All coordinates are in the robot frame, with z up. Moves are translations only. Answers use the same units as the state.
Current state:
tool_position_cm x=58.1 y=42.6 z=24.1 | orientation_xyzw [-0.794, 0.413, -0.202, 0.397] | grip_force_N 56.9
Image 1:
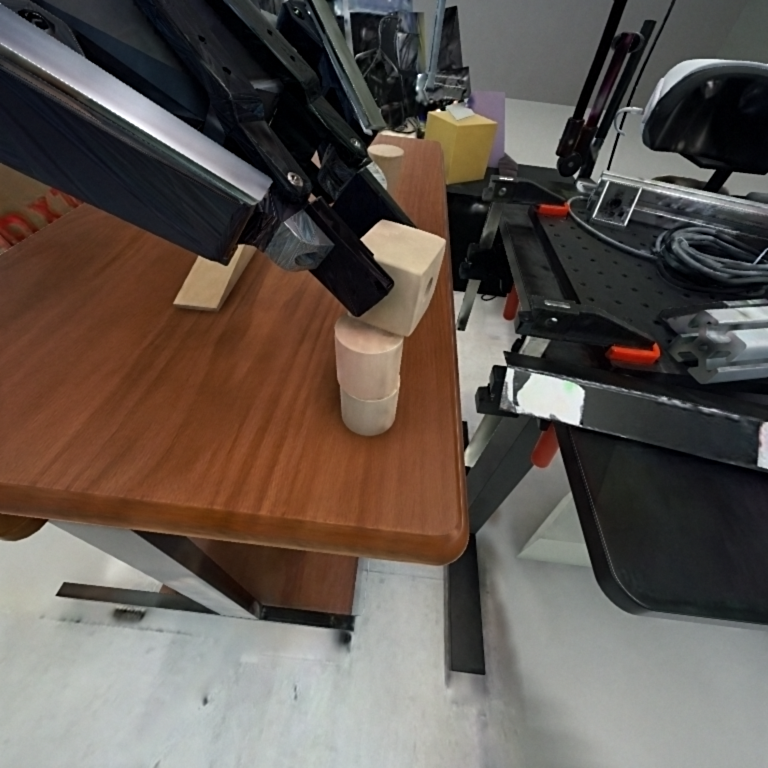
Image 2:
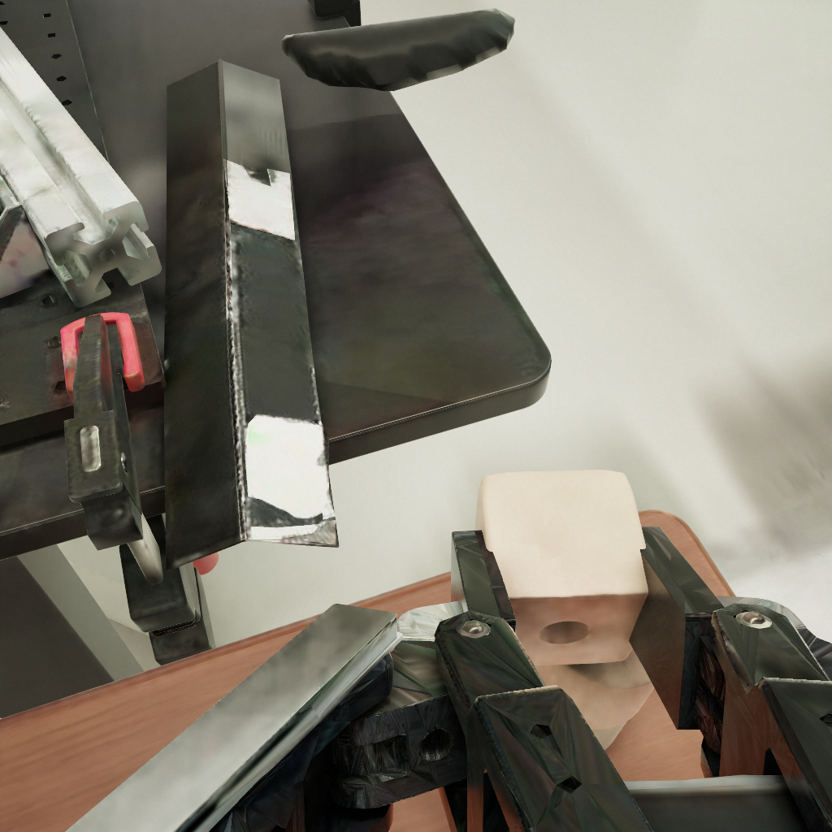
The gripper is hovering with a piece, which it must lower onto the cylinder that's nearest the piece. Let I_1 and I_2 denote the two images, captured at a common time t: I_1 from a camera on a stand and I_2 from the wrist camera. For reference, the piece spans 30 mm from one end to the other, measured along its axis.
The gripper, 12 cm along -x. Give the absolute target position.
x=46.1 y=42.6 z=24.1
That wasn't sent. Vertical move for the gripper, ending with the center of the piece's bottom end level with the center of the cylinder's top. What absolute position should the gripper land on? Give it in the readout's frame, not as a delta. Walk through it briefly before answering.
Now at x=58.1 y=42.6 z=24.1
Move by x=0.0 y=0.0 z=-0.2
x: 58.1 + 0.0 = 58.1
y: 42.6 + 0.0 = 42.6
z: 24.1 - 0.2 = 23.9
Answer: x=58.1 y=42.6 z=23.9
